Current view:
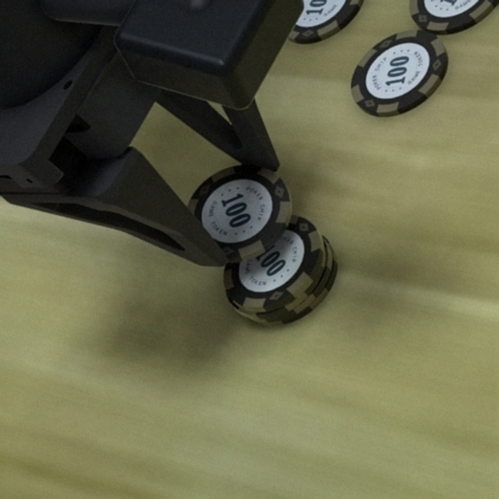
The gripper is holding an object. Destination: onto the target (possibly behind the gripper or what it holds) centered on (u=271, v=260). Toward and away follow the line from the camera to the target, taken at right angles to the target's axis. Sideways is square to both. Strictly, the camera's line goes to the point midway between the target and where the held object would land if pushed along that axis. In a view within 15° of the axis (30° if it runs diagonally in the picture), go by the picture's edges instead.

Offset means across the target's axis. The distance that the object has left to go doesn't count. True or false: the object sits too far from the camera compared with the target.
True
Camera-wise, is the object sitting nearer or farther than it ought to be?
farther
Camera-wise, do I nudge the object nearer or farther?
nearer
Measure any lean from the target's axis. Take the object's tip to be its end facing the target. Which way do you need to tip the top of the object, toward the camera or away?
away
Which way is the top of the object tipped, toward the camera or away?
toward
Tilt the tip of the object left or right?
Right
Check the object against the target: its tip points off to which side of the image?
Left
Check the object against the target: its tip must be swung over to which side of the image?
Right
